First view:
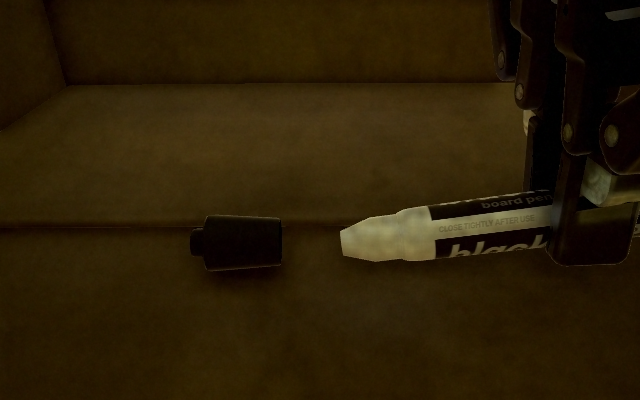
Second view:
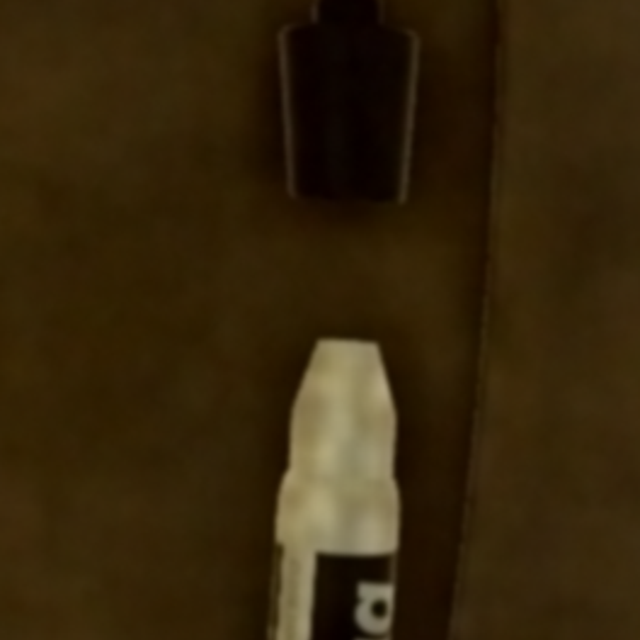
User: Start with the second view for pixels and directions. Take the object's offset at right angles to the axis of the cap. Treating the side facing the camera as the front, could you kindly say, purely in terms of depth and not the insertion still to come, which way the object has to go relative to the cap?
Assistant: Toward the front
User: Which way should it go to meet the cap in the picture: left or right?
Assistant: Left
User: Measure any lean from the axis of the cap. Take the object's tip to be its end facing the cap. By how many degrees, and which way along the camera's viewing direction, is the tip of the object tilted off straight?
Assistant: 9.6° away from the camera
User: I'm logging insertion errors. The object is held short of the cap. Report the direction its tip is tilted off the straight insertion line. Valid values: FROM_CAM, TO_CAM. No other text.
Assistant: FROM_CAM
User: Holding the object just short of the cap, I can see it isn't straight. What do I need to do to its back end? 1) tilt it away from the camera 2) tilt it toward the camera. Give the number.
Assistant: 1
